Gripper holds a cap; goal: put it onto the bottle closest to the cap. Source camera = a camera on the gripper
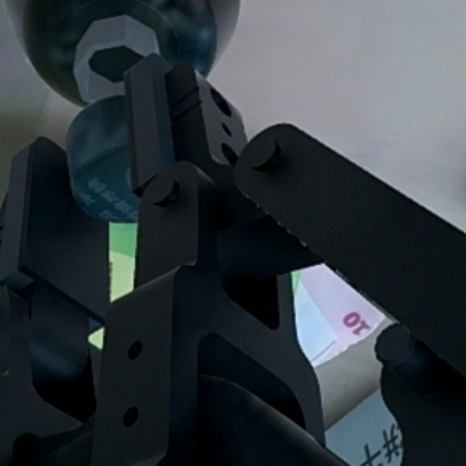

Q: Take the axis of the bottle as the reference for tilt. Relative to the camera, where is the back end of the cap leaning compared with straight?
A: Away from the camera
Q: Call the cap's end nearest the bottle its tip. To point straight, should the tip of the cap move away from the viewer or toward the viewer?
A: away
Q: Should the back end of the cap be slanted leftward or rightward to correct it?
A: It should be slanted leftward.
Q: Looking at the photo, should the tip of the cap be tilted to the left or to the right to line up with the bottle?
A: To the right.
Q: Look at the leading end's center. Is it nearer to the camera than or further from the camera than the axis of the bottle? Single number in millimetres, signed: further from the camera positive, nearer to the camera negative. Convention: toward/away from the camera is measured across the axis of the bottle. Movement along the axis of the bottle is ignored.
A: 2.9
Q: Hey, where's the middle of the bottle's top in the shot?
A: [117, 77]
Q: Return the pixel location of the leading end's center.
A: [124, 135]
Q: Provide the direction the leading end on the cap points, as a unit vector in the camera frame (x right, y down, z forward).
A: [-0.17, -0.65, 0.74]
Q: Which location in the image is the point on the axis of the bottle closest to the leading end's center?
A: [115, 123]
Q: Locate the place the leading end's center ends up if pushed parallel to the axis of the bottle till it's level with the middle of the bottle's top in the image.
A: [126, 89]
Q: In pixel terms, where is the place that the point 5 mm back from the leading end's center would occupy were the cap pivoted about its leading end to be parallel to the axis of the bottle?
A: [123, 149]
